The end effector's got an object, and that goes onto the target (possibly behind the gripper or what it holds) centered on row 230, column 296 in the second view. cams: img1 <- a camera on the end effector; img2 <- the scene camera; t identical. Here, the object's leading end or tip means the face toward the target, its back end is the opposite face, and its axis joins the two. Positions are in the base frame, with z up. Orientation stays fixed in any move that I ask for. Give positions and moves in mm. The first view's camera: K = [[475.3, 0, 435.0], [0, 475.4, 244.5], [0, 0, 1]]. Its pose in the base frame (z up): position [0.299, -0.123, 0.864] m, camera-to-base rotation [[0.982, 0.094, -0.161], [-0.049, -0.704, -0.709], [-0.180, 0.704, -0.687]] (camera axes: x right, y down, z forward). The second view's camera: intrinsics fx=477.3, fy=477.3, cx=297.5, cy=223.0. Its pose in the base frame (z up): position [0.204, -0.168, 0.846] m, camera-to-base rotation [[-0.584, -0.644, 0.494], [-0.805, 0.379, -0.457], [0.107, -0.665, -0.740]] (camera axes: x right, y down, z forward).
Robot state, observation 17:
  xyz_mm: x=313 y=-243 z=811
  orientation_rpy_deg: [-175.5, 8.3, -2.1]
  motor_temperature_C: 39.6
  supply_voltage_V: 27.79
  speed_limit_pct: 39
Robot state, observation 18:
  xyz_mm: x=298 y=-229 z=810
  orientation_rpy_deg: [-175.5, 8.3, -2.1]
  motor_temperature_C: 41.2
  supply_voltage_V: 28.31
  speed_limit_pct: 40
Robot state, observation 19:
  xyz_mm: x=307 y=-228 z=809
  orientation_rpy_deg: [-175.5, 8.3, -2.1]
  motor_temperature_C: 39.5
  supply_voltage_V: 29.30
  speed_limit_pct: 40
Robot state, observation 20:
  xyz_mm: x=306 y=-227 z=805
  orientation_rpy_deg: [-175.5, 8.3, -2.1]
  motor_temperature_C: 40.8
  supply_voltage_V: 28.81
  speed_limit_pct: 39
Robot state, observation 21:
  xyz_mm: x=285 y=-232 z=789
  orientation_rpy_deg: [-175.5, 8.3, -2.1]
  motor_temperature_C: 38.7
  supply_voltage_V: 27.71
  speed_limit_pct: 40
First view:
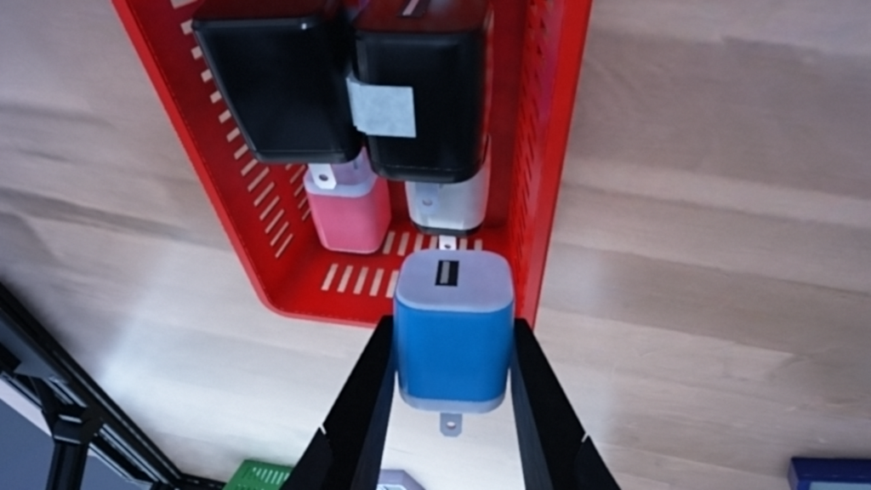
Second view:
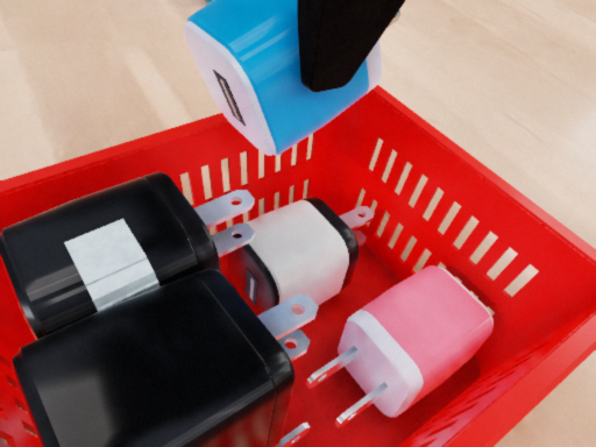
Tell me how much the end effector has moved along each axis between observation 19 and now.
x=-22 y=-4 z=-20
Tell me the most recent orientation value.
[-175.5, 8.3, -2.1]
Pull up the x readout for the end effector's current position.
285
